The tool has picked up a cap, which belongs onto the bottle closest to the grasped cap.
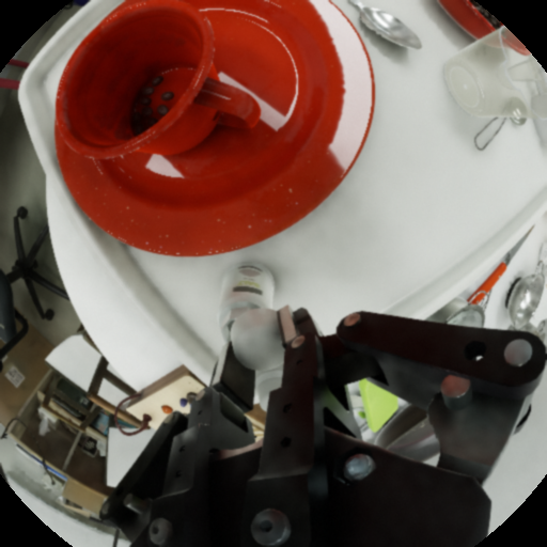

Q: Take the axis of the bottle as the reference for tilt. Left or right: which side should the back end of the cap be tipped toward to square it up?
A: Left

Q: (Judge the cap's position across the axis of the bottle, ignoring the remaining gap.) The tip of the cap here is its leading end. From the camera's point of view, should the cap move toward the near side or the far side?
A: Toward the far side.

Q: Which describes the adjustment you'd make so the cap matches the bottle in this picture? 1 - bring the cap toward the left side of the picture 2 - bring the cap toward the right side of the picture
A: 1

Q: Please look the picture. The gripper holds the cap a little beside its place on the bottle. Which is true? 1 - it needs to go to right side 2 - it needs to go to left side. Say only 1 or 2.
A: 2
